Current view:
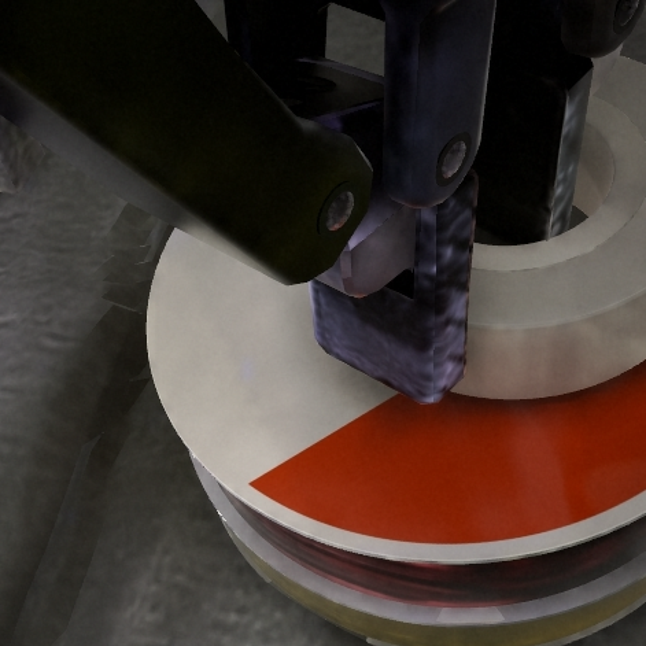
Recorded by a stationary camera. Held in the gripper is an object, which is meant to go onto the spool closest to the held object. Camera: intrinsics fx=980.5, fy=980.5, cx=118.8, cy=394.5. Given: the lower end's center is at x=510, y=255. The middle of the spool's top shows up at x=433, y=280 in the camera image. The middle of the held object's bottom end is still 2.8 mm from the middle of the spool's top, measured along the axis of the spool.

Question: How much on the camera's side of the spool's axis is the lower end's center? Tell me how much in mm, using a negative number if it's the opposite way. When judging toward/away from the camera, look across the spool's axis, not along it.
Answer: -2
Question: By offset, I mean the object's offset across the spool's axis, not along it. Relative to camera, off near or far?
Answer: Far
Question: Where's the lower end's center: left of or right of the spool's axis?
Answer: right
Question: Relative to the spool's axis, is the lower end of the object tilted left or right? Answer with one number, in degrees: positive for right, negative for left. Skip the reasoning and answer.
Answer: 1
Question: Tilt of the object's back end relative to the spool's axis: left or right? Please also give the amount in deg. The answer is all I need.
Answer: left, 1°
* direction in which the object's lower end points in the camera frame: [0.31, 0.52, 0.80]
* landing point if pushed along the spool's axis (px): x=510, y=266
